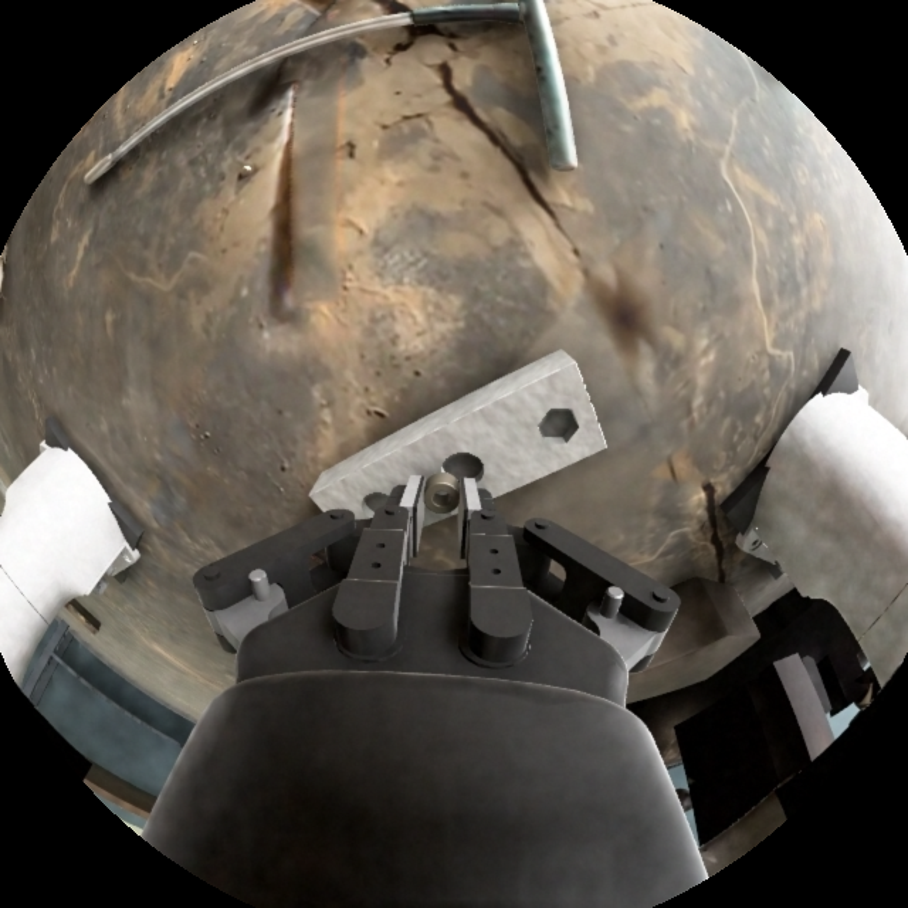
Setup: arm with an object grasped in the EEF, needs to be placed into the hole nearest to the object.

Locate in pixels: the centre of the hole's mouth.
(462, 470)
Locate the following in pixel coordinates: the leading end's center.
(442, 487)
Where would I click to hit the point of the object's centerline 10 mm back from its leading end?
(441, 498)
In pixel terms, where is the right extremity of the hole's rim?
(484, 471)
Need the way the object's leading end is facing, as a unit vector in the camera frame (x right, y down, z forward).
[0.00, -0.41, 0.91]
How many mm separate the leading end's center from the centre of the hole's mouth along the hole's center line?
4.4 mm
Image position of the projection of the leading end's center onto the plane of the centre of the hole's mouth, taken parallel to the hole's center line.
(442, 482)
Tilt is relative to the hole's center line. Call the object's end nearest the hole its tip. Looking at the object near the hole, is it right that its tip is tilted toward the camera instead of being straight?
No
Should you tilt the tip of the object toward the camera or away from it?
toward
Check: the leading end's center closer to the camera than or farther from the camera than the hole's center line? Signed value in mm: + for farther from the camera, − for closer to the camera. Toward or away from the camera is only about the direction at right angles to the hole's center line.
7.1
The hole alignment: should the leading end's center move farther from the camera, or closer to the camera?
closer
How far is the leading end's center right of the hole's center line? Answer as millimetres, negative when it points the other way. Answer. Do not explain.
-9.4
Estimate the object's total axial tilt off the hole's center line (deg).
6°
